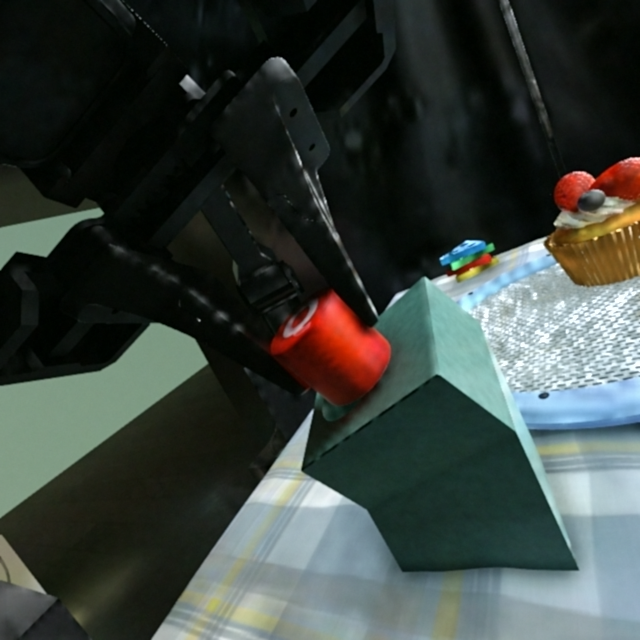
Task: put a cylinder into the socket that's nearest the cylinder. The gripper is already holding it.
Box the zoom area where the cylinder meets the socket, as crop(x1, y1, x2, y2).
crop(210, 280, 430, 500)
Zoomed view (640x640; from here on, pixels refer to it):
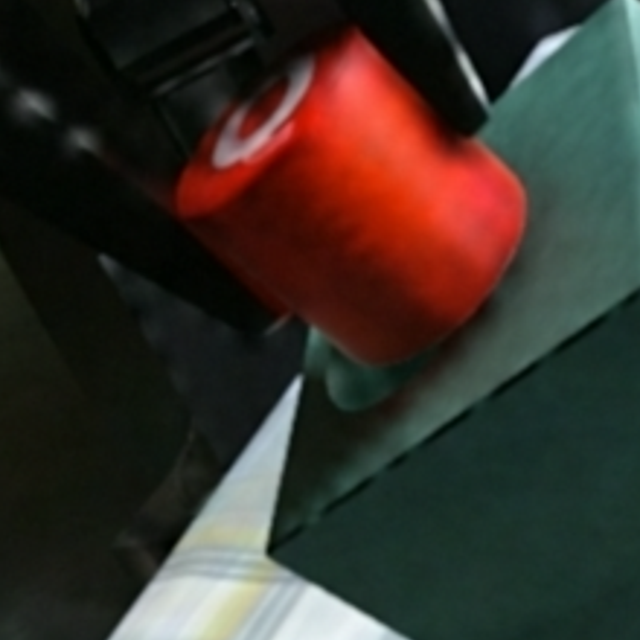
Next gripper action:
Tilt the cylinder's back end 6° down in the image and 4° farther from the camera, pivoting on its leading end. Move the cylinder 5 mm down in the image and 7 mm farther from the camera. Then slide it straight in.
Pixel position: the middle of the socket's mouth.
(406,295)
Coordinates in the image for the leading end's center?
(432,266)
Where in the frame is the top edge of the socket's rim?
(477,189)
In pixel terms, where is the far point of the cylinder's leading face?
(388,238)
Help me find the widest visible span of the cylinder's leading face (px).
243 px
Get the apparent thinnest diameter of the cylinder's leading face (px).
115 px
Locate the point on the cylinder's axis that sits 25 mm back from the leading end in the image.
(286,135)
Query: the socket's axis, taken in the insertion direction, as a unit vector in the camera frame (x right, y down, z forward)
[0.79, 0.57, 0.25]
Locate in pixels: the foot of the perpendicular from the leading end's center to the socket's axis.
(392,285)
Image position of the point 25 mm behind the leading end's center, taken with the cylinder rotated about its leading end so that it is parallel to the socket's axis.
(267,152)
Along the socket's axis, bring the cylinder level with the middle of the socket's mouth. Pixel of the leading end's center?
(445,276)
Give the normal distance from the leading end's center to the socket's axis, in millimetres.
8 mm
